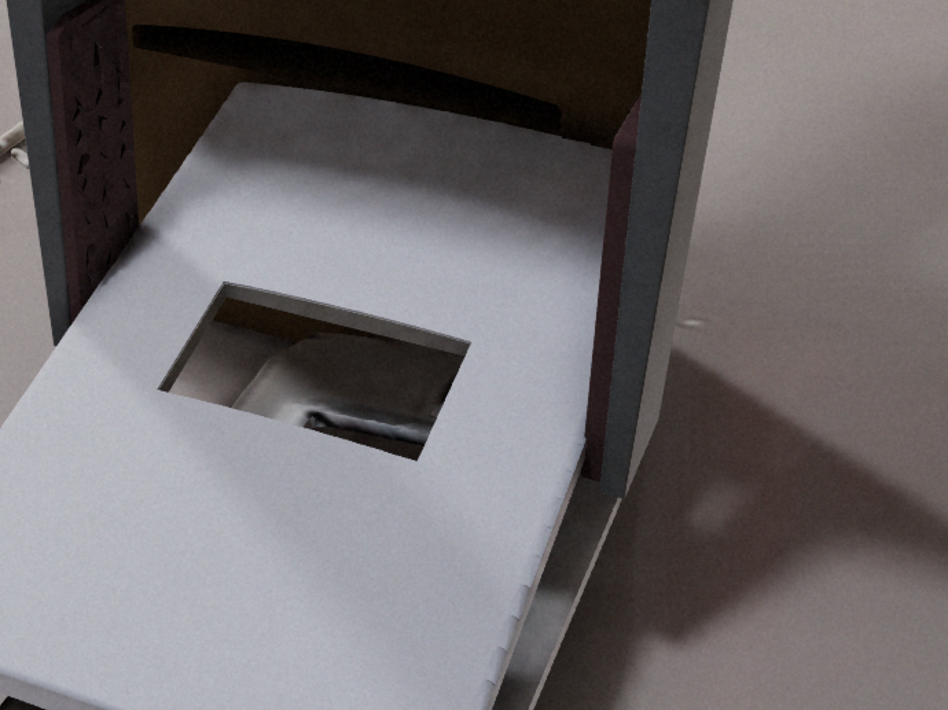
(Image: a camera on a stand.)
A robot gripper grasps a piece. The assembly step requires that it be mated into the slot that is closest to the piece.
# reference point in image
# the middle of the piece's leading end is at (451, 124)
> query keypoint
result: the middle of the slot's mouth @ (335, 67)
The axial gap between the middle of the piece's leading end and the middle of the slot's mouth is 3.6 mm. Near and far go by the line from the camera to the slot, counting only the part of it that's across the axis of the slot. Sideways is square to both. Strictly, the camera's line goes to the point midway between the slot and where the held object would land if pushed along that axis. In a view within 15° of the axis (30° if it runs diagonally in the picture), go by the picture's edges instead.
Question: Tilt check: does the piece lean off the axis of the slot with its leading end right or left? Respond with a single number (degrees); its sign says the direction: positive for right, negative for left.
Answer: -6

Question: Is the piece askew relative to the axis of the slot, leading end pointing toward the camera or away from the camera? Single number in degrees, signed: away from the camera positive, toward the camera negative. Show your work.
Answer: Leading end at (451, 124)
50 mm back along its center line: (341, 330)
If it were straight, that would be at (336, 282)
The difference has a component of 37.9 px away from the camera
At about 5.01 px/mm, that's 37.9 / 5.01 = 7.6 mm
Its rear end leans asin(7.6 / 50) = 9° that way, so its leading end points toward the camera
Answer: -9

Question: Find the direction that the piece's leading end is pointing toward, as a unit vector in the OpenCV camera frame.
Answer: [0.40, -0.64, 0.65]

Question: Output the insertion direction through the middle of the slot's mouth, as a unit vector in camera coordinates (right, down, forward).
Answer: [0.42, -0.50, 0.76]

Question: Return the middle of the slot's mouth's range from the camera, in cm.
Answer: 29.3 cm
